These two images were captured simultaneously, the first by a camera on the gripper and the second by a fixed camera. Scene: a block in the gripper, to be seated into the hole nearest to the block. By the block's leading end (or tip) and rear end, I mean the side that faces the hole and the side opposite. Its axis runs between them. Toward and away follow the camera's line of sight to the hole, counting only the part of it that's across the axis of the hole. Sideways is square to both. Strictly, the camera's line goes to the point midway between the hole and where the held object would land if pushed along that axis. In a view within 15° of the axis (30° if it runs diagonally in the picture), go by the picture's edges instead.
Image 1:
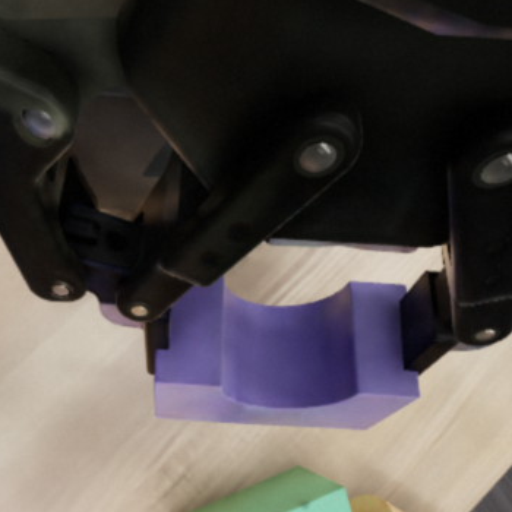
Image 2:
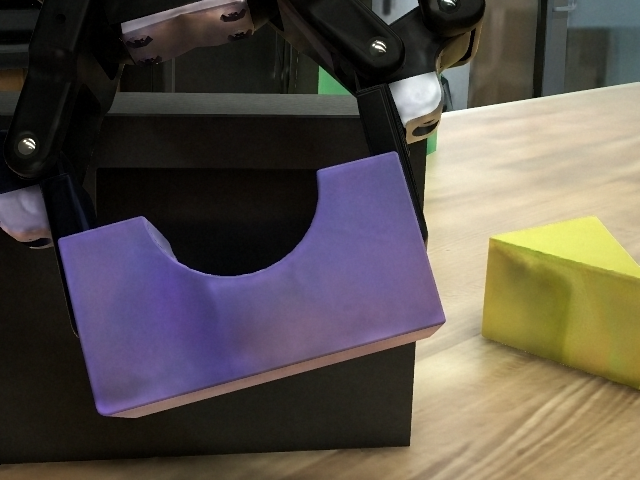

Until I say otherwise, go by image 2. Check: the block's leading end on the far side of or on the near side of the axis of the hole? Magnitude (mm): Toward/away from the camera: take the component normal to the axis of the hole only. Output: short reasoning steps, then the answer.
Image 2: leading end at [260, 299], hole at [234, 238]
Image 1: leading end at [269, 307], hole at [270, 162]
Let g be the gap along the axis, d the offset away from image 2's camera, and s the offset to the right in image 2
s ≈ 0.0 mm
In image 2 it looks 16.0 mm out along the axis: 0.27 g + 0.96 d = 16.0
In image 1 it looks 45.1 mm out along the axis: 0.95 g + 0.3 d + 0.02 s = 45.1
Solving: g = 46.3 mm, d = 3.6 mm
So: 3.6 mm to the far side

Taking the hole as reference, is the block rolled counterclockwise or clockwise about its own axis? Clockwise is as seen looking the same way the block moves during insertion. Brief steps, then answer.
Across its leading end, its midline runs from [109, 340] to [410, 258]
Matched to the hole, that would run from [105, 299] to [416, 299]
So it's rolled about 15° counterclockwise
So: counterclockwise

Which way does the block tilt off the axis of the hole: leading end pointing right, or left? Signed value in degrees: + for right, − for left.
2

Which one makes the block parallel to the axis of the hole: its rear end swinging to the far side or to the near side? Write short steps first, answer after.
Leading end at [260, 299]
30 mm back along its center line: [249, 285]
If it were straight, that would be at [277, 340]
The difference has a component of 56.8 px to the near side
At about 4.32 px/mm, that's 56.8 / 4.32 = 13.1 mm
Its rear end leans asin(13.1 / 30) = 26° that way, so its leading end points to the far side
So: far side

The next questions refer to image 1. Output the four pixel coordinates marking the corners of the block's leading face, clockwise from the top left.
[159, 268], [408, 282], [358, 337], [160, 326]

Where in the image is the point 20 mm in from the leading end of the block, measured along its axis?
[269, 360]

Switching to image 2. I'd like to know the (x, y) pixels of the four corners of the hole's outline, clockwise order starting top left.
[94, 167], [372, 167], [365, 304], [96, 310]

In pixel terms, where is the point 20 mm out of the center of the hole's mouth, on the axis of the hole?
[242, 257]

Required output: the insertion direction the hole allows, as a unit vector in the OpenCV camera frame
[-0.17, -0.25, 0.95]

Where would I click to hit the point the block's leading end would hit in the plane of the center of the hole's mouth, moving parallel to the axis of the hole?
[239, 250]

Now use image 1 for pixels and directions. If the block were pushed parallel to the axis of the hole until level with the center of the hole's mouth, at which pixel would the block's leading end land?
[269, 165]
